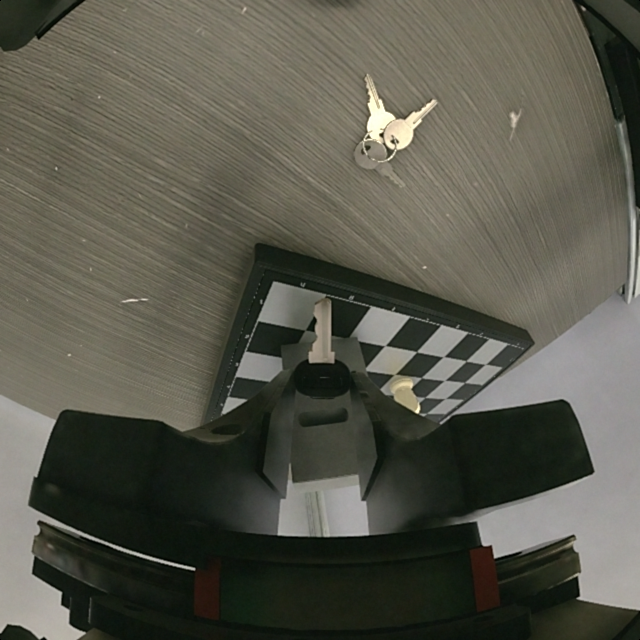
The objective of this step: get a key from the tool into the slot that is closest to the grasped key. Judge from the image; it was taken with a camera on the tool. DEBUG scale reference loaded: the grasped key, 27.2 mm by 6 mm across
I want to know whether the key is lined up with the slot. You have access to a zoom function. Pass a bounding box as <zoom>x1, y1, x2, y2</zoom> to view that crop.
<zoom>150, 240, 420, 510</zoom>
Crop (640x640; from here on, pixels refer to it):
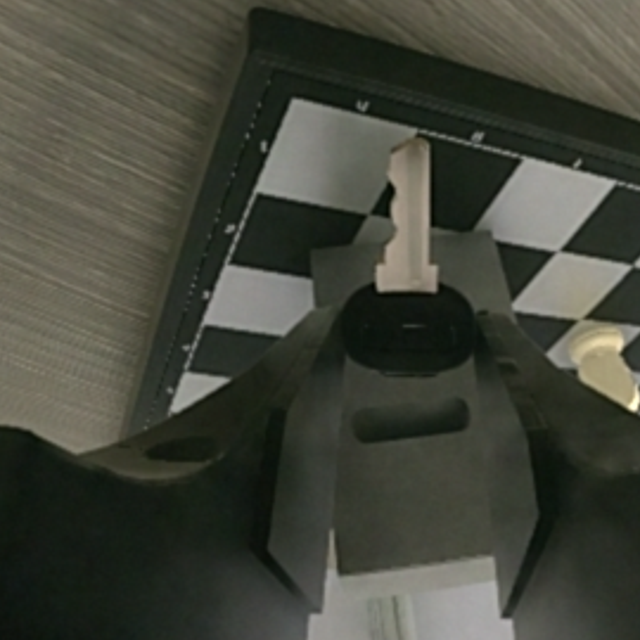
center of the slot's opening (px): [411, 420]
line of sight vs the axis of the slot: 25 degrees
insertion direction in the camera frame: [0.02, 0.69, 0.73]
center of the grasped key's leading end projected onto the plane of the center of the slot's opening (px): [410, 447]
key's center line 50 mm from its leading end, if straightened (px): [405, 212]
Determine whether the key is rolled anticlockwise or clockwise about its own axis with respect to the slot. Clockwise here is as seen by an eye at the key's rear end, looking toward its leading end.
clockwise
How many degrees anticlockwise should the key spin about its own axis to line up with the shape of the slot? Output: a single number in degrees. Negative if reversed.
10
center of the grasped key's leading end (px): [408, 367]
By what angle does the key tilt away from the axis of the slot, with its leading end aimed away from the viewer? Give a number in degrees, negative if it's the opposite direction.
-2
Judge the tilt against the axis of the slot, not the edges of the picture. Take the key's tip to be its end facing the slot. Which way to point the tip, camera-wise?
Away from the camera.
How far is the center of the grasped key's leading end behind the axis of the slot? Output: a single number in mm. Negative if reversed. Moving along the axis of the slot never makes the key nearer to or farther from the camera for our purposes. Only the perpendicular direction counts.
-8.0
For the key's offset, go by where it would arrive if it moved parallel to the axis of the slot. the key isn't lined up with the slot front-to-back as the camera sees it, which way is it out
forward, toward the camera
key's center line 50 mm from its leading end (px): [405, 205]
